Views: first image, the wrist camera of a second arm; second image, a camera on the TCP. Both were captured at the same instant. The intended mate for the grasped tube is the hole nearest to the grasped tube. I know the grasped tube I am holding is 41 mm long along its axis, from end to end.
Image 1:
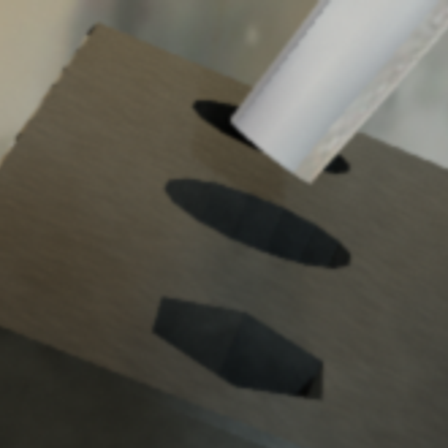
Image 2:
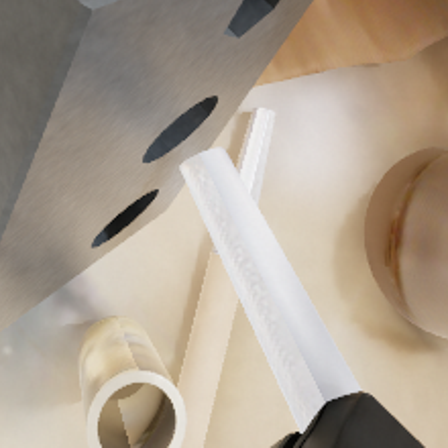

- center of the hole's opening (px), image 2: (181, 129)
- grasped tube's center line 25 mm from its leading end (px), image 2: (305, 359)
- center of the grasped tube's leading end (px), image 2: (201, 157)
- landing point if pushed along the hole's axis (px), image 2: (181, 135)
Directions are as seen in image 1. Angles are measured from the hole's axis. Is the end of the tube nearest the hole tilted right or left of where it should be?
left
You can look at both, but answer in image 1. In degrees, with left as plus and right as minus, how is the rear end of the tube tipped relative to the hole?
-16°
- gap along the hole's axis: 3.8 mm
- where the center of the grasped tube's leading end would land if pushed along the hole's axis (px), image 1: (245, 207)
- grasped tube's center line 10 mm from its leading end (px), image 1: (376, 21)
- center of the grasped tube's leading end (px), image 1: (269, 152)
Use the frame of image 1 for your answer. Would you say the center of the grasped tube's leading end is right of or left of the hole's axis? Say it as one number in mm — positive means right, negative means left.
-1.1
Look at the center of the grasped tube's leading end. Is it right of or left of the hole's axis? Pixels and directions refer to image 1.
left
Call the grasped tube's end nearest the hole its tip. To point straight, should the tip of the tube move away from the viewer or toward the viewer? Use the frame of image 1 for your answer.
away
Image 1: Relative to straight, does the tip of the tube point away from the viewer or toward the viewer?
toward
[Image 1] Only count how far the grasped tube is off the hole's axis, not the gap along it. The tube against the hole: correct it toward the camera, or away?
toward the camera
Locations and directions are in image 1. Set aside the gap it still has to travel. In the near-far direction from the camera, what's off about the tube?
It's too far from the camera.
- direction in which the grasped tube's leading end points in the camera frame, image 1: [-0.62, 0.70, 0.36]
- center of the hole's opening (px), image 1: (258, 222)
